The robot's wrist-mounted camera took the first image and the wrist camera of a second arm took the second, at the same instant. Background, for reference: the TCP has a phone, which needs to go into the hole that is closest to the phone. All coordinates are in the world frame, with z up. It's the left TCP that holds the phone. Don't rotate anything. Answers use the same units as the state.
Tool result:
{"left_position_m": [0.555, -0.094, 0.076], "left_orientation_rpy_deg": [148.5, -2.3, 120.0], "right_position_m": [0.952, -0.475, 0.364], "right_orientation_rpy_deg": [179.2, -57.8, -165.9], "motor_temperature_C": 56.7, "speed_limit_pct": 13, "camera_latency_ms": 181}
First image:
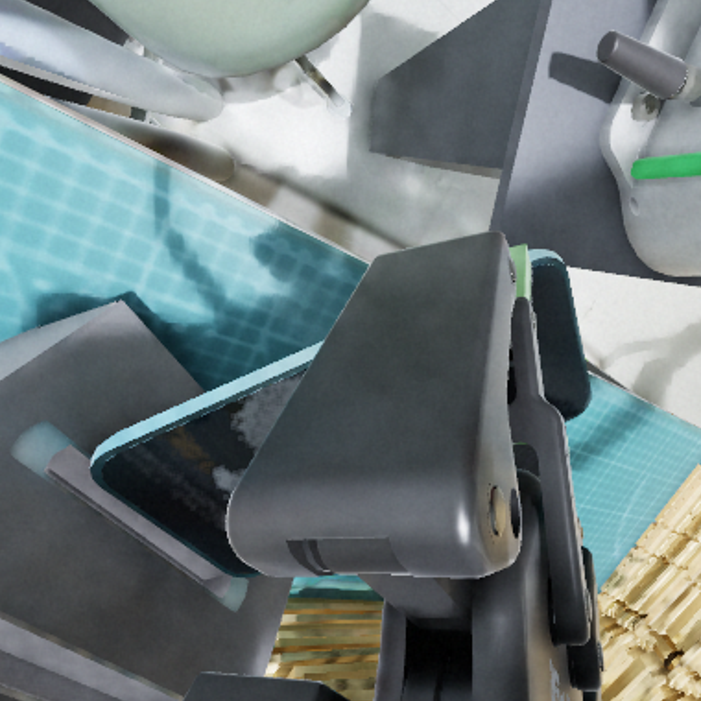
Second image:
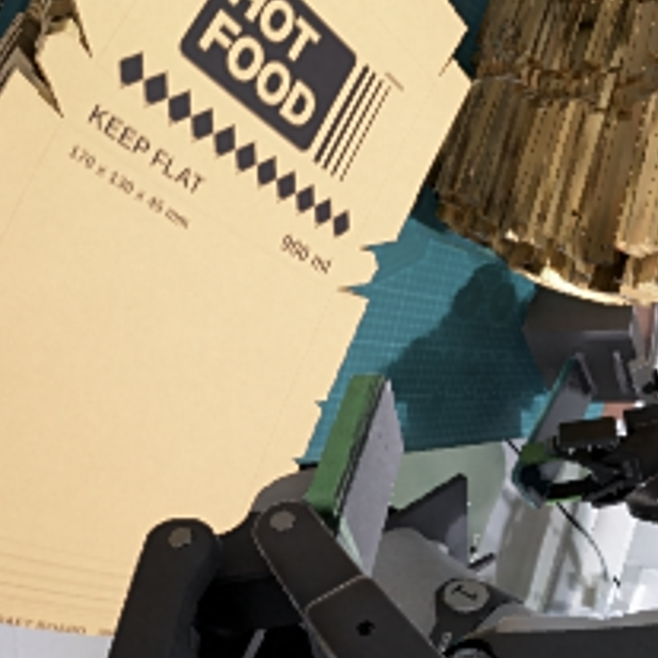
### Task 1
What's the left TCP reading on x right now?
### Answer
0.555
